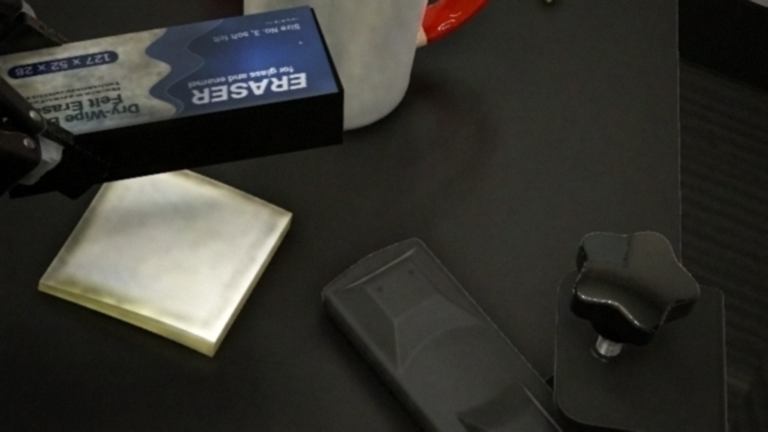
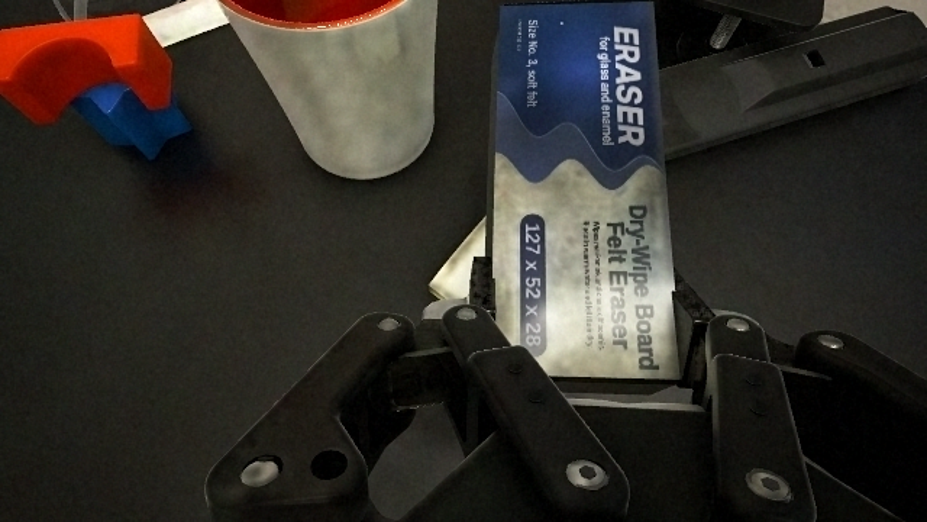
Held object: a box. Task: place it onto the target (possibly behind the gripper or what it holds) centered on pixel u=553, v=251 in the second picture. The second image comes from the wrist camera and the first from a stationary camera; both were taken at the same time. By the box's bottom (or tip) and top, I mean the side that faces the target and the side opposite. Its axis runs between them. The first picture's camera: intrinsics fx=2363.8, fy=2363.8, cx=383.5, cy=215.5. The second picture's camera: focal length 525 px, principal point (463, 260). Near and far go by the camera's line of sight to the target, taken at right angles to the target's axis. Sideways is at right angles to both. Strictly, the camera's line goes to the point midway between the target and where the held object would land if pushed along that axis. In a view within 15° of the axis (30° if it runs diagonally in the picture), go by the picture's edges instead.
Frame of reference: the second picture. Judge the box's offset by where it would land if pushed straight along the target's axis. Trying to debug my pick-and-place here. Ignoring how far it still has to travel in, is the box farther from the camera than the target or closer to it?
Closer
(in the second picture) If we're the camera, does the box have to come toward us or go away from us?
away from us
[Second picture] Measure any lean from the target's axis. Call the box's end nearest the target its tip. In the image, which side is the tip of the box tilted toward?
Right
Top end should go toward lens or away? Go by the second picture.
away
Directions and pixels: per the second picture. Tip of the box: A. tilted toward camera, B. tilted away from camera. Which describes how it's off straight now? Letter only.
B
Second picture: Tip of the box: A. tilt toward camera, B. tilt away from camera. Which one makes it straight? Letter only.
A
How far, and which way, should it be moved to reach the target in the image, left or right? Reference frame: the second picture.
3.3 mm right
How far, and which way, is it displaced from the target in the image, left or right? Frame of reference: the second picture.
3.3 mm left
